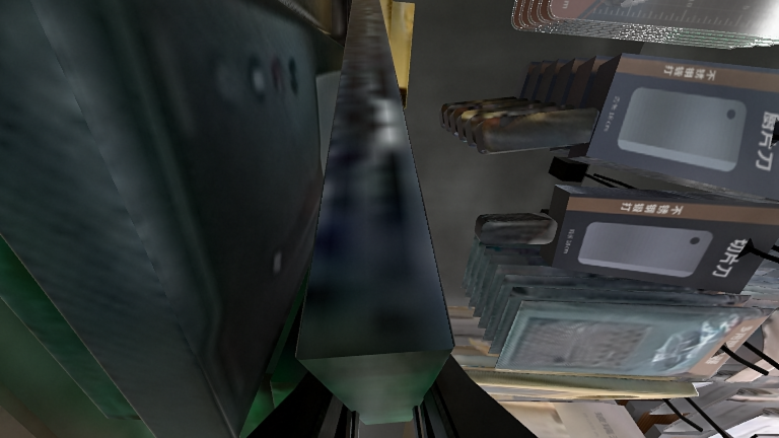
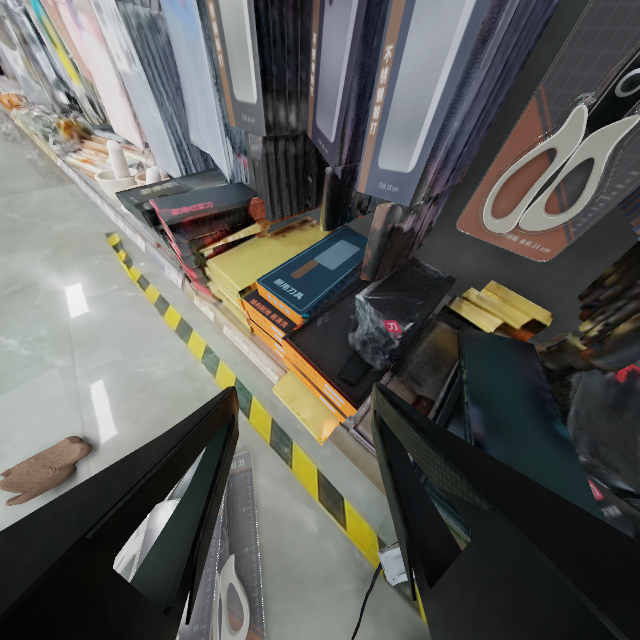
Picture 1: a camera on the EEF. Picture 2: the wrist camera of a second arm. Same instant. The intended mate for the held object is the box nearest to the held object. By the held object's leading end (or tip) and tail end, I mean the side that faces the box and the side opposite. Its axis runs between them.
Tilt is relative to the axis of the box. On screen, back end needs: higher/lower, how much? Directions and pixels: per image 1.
Lower, 7°
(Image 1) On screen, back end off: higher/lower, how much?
Higher, 7°
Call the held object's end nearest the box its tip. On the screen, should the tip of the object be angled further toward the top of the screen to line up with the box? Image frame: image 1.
Yes
